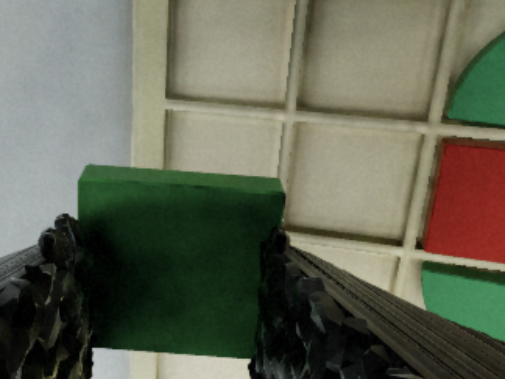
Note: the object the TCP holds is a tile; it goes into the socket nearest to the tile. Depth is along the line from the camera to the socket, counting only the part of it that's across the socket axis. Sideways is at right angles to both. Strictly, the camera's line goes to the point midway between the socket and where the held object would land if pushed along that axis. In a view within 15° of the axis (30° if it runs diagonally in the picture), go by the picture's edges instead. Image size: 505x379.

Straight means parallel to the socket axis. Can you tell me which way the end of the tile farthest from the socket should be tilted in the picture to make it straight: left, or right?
Left

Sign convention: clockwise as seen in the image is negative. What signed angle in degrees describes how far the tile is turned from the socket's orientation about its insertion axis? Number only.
-2

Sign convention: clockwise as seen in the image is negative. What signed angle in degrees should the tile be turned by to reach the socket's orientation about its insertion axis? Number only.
2

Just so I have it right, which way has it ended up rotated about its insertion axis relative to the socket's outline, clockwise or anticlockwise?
Clockwise

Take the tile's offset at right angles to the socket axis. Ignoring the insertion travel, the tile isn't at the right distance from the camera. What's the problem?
It's too close to the camera.

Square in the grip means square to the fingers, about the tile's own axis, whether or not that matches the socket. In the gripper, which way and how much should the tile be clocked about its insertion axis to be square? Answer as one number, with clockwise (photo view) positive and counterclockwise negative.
-2°

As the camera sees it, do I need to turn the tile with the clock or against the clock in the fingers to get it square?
against

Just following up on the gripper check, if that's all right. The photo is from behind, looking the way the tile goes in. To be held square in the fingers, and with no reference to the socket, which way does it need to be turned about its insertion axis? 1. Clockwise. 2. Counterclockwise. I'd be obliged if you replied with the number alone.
2
